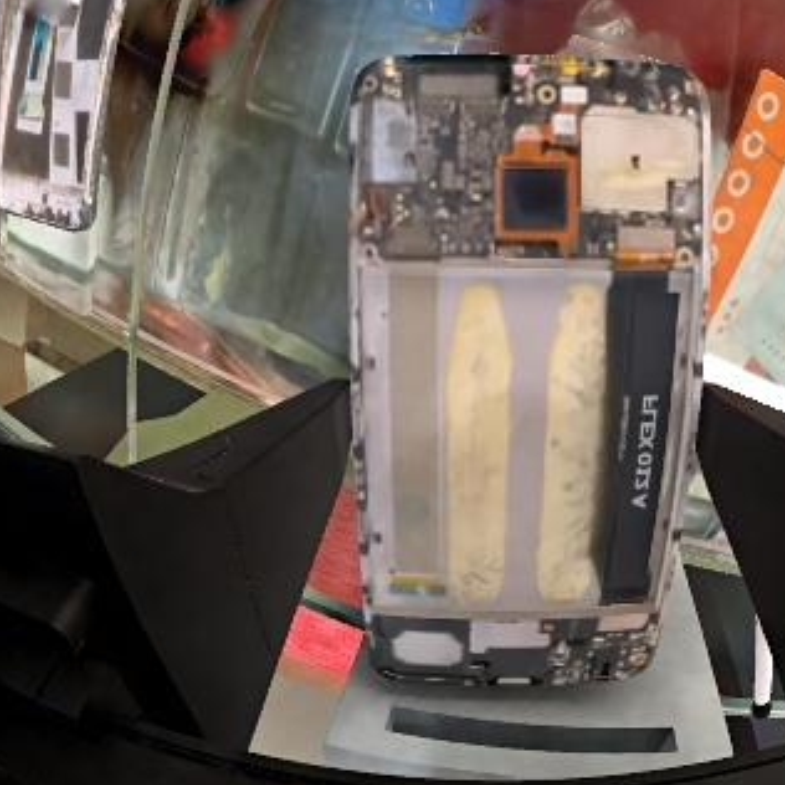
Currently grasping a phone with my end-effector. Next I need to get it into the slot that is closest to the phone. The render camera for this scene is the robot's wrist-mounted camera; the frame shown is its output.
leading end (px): (510, 678)
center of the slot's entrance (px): (534, 737)
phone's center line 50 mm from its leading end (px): (521, 508)
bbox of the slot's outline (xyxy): [384, 705, 677, 752]
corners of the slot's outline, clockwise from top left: (391, 705), (673, 726), (677, 752), (384, 730)
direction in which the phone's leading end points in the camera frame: [-0.01, 1.00, 0.07]
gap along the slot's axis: 8.3 mm
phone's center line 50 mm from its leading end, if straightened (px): (541, 527)
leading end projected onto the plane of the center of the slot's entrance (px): (506, 696)

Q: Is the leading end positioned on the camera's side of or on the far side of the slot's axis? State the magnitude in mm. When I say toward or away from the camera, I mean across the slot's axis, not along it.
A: far side, 11.1 mm

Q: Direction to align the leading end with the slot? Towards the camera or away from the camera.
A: towards

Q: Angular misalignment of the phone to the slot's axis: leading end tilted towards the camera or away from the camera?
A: towards

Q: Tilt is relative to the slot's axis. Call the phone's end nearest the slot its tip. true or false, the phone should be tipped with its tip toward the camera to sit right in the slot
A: false

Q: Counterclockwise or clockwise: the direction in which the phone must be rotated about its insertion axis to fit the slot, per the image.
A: clockwise

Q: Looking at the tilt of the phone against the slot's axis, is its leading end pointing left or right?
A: right

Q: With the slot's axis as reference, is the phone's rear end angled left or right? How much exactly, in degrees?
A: left, 6 degrees
